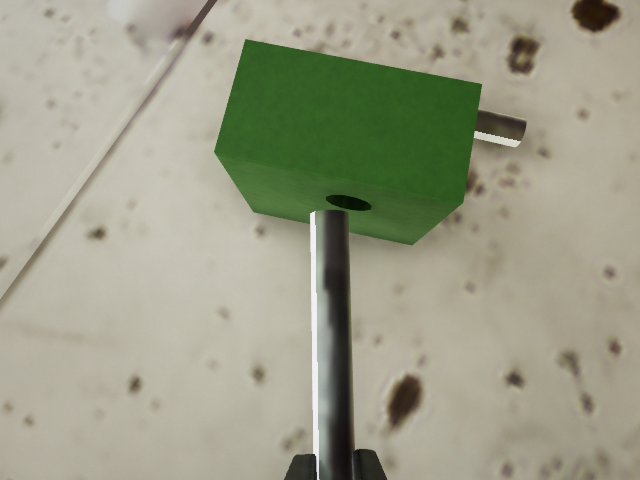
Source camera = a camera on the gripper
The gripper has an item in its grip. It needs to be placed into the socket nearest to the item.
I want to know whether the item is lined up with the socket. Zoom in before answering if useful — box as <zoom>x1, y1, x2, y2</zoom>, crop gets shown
<zoom>230, 150, 430, 350</zoom>
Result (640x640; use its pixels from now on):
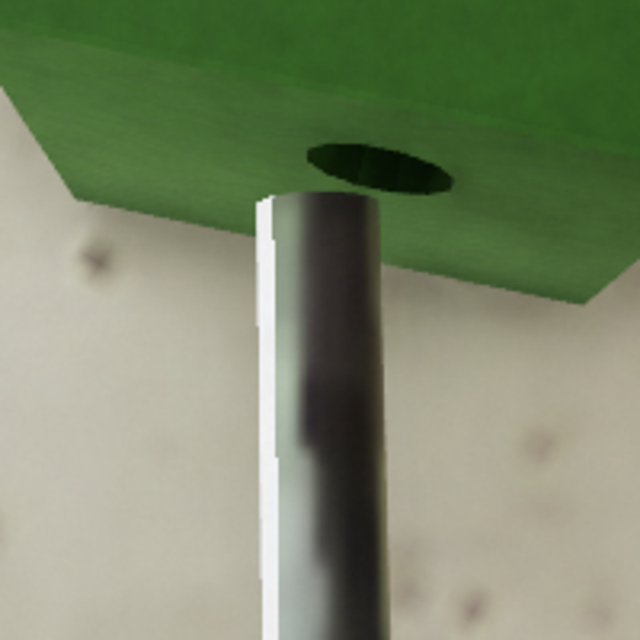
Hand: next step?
Tilt the item's rear end 13° left, pivoting on its leading end. Move the item 4 mm right and 4 mm farther from the camera. Then guide it straight in.
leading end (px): (317, 205)
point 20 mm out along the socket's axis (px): (326, 421)
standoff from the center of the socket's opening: 5 mm
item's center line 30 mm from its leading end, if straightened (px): (228, 612)
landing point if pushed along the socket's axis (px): (331, 143)
